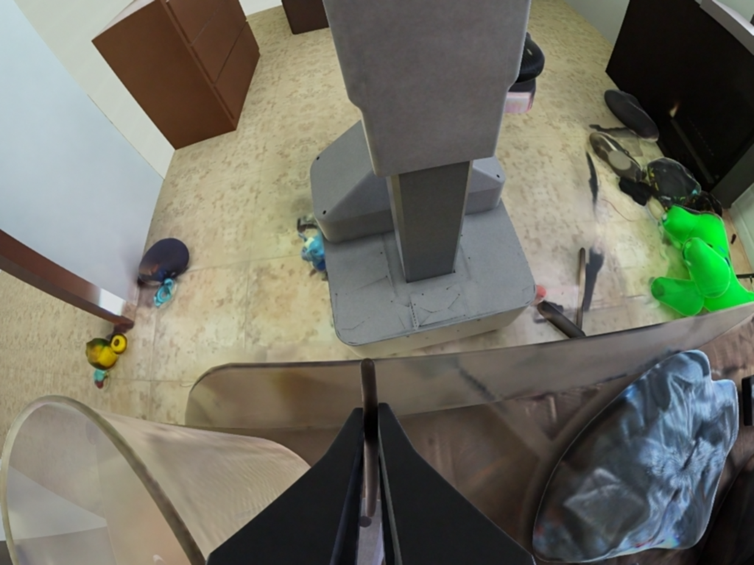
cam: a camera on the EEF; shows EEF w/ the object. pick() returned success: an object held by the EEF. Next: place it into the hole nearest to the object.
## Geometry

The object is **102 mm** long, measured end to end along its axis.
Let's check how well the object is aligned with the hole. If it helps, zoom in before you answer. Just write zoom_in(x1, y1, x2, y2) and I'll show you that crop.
zoom_in(320, 450, 420, 550)
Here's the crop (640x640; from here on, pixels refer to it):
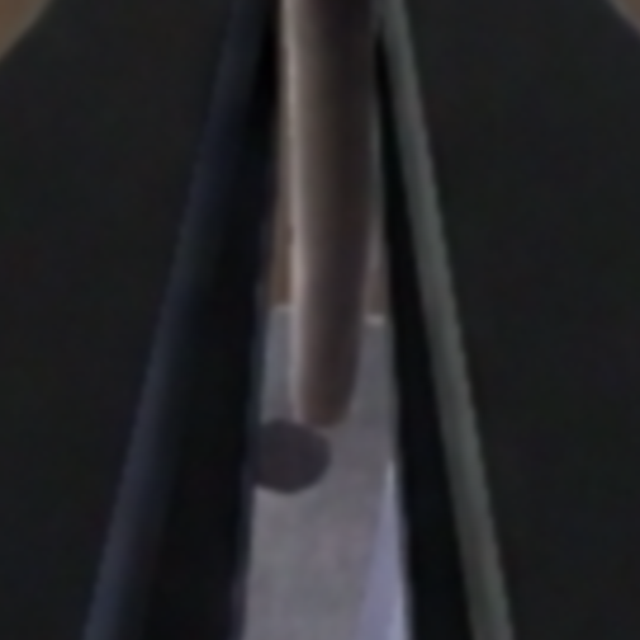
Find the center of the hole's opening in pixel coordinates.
(284, 455)
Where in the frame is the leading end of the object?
(324, 413)
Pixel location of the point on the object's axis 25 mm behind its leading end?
(320, 266)
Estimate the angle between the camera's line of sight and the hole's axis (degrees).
26
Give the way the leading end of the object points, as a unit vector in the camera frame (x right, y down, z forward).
[0.00, 0.91, 0.42]
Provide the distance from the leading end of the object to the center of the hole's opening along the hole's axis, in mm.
1
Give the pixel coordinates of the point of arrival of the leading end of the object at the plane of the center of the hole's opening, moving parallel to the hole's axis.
(325, 420)
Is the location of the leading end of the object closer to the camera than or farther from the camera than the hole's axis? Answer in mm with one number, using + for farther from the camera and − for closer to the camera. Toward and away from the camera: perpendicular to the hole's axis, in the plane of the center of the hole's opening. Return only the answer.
3
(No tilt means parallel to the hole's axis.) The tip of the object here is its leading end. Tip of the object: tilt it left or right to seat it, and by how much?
Right by 3°
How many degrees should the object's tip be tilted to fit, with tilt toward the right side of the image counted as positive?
3°
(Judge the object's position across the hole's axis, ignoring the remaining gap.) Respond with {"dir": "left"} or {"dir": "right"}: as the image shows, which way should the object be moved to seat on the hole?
{"dir": "left"}
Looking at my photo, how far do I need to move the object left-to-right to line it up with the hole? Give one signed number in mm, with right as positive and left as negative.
-4 mm
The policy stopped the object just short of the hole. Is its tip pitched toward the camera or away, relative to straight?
Its tip is pitched away from the camera.
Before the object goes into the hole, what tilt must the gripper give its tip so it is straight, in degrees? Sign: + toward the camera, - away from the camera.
+2°
